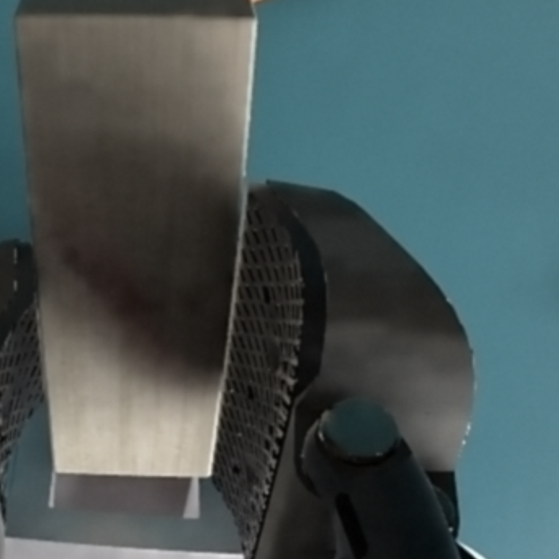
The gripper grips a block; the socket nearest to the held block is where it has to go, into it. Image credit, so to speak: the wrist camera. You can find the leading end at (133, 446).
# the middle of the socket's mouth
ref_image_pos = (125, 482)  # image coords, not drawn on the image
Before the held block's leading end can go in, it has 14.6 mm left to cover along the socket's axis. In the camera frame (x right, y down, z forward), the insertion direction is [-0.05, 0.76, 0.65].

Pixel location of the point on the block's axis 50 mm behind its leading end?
(135, 242)

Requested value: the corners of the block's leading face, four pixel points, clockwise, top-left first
(60, 415), (208, 419), (210, 478), (53, 473)

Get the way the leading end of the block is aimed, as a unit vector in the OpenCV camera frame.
[0.03, 0.76, 0.64]

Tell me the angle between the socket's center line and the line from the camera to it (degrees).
36 deg

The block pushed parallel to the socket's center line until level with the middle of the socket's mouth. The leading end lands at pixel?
(126, 489)

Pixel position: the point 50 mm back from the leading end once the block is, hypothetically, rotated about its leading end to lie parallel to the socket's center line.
(162, 243)

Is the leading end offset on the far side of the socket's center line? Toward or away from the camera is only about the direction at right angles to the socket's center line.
No

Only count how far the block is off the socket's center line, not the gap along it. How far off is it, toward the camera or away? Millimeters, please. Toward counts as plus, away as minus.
+1.6 mm

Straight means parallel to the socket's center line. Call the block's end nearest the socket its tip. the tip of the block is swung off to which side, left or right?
right

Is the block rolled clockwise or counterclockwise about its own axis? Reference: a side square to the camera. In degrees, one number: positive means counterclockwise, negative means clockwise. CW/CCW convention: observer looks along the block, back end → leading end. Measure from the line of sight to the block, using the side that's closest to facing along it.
-1

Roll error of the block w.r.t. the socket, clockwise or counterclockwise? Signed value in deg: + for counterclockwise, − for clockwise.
0
